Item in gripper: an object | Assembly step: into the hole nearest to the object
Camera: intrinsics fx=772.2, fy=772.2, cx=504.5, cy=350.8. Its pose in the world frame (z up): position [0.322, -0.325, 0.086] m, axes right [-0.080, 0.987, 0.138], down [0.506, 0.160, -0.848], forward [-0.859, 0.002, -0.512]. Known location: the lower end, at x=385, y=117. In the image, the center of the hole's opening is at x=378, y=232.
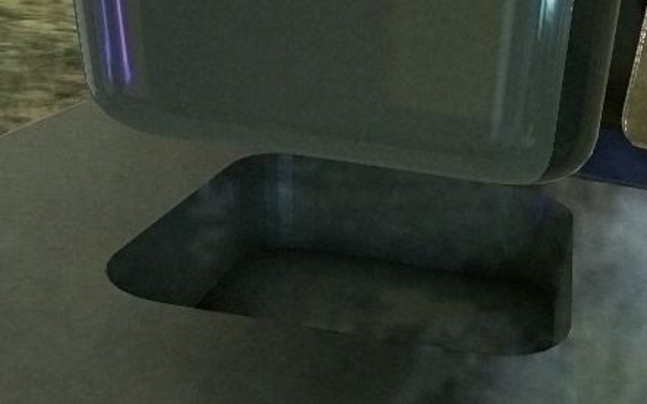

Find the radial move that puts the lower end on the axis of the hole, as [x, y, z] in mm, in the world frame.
[0.0, -0.1, 0.0]
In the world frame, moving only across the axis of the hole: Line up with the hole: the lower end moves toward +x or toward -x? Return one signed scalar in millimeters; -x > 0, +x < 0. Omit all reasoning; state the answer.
0.0
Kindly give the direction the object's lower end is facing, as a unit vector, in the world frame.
[0.03, 0.03, -1.00]
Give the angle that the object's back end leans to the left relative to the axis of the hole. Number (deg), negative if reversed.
1
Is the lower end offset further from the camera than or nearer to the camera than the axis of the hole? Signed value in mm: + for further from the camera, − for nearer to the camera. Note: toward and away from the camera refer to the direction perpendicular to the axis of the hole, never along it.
0.0
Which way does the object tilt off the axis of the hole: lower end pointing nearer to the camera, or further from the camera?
Nearer
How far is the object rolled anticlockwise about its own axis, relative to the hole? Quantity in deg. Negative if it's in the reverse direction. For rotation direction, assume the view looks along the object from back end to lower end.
-1
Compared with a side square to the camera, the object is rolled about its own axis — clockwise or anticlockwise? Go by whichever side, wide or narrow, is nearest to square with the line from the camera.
Clockwise
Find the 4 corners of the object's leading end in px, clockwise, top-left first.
x=77, y=135, x=264, y=61, x=582, y=105, x=577, y=206
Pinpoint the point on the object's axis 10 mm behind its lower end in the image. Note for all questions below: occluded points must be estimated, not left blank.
x=388, y=39
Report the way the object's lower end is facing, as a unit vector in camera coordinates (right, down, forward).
[-0.11, 0.87, 0.48]
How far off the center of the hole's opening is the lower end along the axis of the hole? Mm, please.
16.9 mm
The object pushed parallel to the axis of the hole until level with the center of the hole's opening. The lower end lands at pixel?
x=378, y=232
